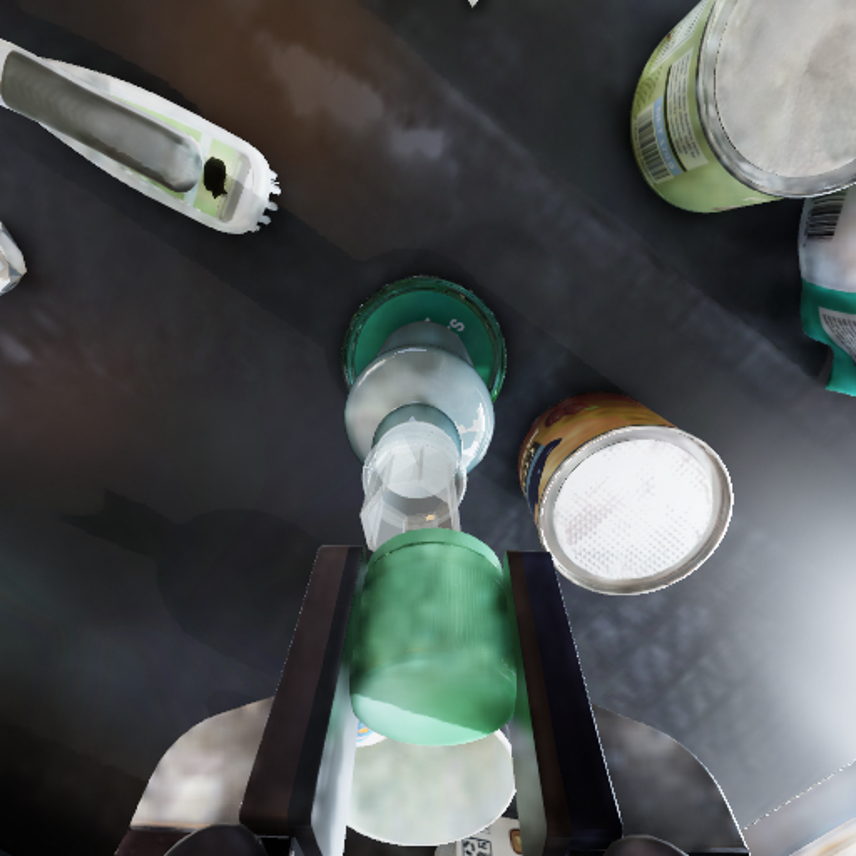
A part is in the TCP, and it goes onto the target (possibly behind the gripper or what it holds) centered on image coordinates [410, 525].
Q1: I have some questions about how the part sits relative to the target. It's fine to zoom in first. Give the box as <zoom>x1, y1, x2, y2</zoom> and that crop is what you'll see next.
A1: <zoom>250, 380, 660, 790</zoom>
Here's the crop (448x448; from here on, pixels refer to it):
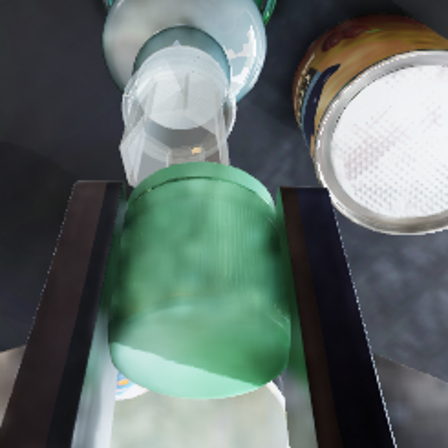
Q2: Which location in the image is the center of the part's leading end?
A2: (200, 216)
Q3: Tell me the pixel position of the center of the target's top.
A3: (175, 158)
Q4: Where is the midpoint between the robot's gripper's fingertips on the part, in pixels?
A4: (200, 224)
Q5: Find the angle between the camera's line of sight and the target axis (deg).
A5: 31°
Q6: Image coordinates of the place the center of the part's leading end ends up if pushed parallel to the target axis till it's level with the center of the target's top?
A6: (200, 179)
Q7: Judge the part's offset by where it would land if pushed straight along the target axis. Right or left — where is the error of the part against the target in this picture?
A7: Right
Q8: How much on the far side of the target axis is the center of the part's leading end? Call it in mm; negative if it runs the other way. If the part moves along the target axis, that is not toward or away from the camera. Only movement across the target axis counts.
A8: +4.3
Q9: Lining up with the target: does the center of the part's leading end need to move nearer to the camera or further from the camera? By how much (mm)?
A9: Nearer, 4.3 mm
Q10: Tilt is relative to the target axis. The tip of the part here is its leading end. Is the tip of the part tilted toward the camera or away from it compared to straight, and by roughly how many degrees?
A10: Toward the camera, 12°
